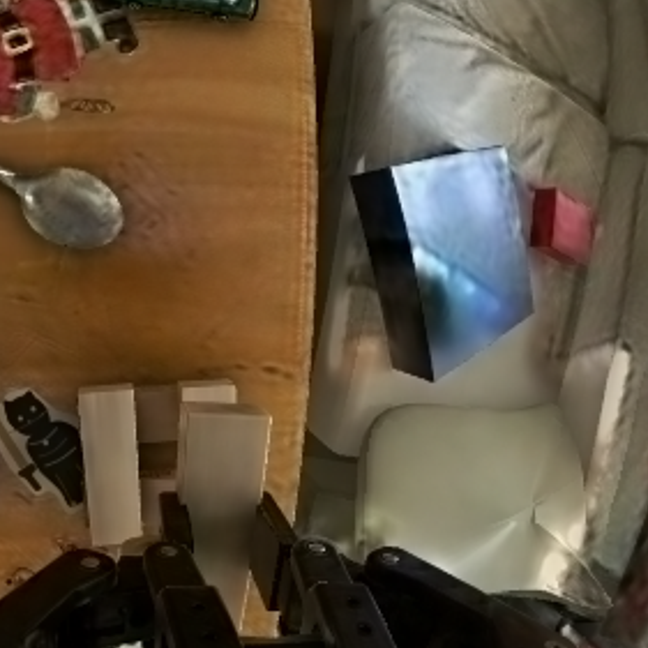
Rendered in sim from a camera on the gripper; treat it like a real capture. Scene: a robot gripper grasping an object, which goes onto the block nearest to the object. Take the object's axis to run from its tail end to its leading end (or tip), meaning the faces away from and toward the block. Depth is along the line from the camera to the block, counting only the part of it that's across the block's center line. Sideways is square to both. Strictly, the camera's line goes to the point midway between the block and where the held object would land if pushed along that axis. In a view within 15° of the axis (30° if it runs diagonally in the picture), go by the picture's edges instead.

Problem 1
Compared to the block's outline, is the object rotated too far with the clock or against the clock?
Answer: with

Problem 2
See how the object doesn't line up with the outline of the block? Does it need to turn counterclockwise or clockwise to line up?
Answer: counterclockwise

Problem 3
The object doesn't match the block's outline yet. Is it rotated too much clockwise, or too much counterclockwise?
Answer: It's rotated too much clockwise.

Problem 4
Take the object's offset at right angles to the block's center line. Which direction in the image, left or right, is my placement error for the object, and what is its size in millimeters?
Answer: Left, 7 mm

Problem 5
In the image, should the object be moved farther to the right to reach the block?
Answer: Yes

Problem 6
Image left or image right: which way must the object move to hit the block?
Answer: Image right

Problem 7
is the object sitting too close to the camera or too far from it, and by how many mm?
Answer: too close to the camera, 15 mm

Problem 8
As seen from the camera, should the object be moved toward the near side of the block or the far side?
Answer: far
